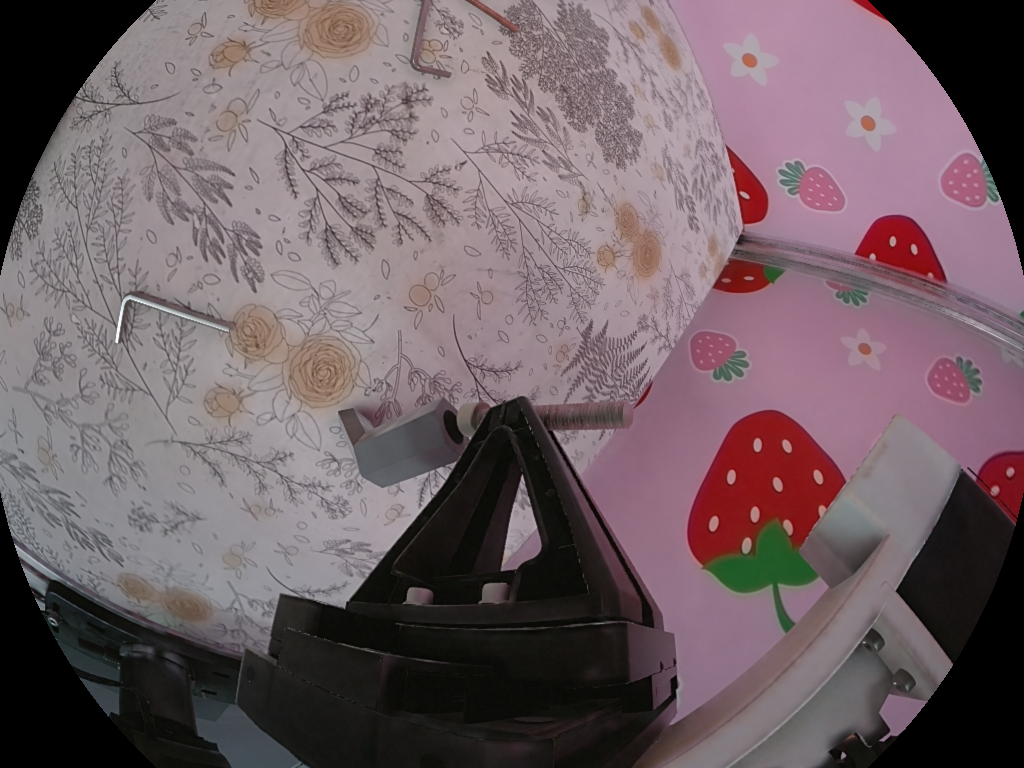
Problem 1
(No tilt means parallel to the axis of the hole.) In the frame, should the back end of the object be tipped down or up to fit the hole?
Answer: up
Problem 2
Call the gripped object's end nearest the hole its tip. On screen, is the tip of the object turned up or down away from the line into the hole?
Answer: up
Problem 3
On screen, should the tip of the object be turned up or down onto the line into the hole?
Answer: down
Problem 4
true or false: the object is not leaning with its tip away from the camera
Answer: false
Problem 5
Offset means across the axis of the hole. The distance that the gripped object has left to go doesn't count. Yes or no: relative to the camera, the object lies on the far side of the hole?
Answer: No
